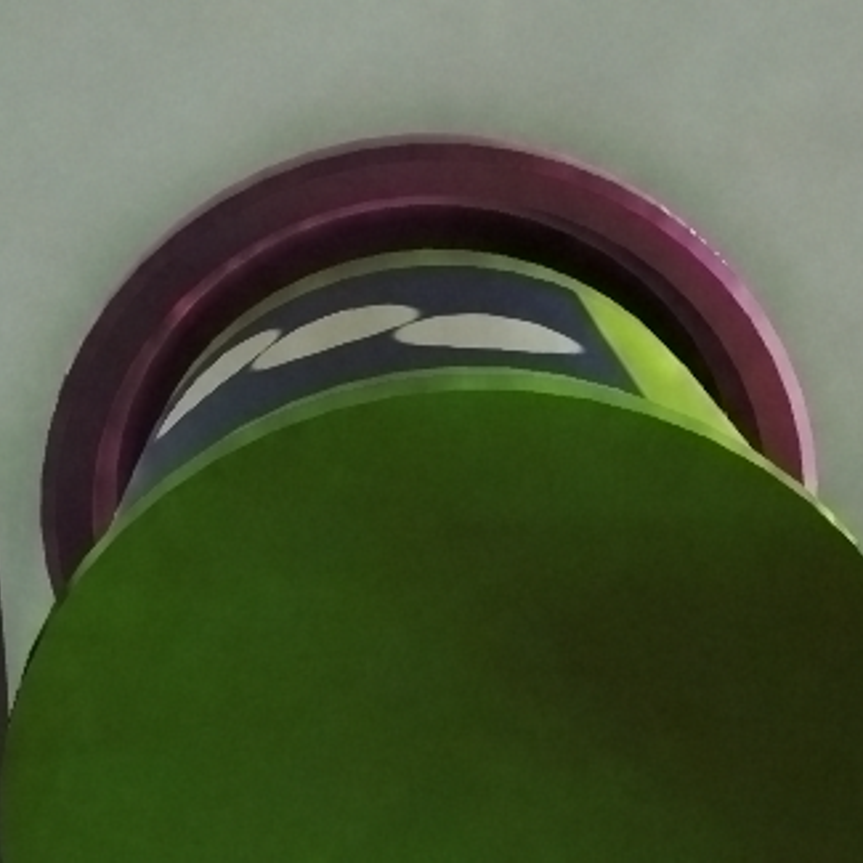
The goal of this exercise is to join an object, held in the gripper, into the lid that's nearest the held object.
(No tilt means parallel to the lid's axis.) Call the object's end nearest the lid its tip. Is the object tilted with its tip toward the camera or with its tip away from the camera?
It's tilted 3° with its tip toward the camera.
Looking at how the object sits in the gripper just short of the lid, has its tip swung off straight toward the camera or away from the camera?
Its tip has swung 3° toward the camera.
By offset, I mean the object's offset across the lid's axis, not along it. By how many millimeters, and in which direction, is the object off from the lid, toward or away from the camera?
0.7 mm toward the camera
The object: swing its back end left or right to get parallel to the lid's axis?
right
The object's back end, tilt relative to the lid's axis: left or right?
left
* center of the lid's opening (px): x=428, y=508
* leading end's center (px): x=433, y=508
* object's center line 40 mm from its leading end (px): x=439, y=774
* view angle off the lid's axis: 17°
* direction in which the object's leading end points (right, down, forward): [0.01, -0.21, 0.98]
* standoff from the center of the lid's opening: 2.8 mm
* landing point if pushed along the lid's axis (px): x=431, y=496
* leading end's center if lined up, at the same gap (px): x=429, y=520
